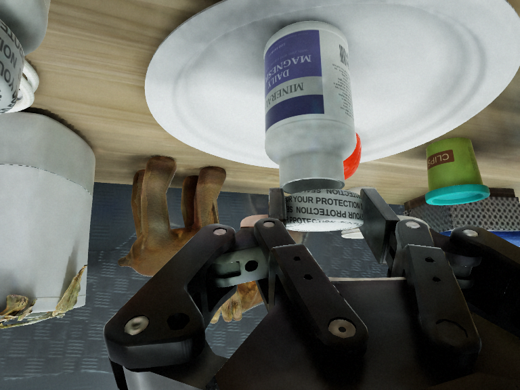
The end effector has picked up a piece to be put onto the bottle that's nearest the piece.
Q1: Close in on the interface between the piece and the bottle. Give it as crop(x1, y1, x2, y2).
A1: crop(250, 120, 400, 270)
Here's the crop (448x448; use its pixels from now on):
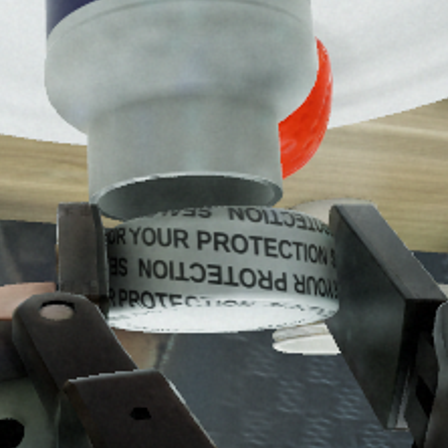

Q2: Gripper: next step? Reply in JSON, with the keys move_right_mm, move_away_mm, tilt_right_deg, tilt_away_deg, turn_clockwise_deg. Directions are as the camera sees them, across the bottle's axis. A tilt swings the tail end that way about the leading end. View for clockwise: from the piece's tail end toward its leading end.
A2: {"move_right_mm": -4.3, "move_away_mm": -7.4, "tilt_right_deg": 0, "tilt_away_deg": -2, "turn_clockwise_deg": 0}

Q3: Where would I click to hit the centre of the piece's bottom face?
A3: [212, 231]

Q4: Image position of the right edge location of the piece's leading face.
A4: [329, 225]

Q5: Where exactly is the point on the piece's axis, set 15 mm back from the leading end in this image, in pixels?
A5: [217, 318]

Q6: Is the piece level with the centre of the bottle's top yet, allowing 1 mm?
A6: no

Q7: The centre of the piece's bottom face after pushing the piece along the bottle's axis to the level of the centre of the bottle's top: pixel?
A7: [211, 211]

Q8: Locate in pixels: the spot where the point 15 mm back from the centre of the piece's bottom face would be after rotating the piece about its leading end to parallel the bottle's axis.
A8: [217, 317]

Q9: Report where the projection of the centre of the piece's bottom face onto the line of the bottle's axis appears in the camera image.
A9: [185, 222]
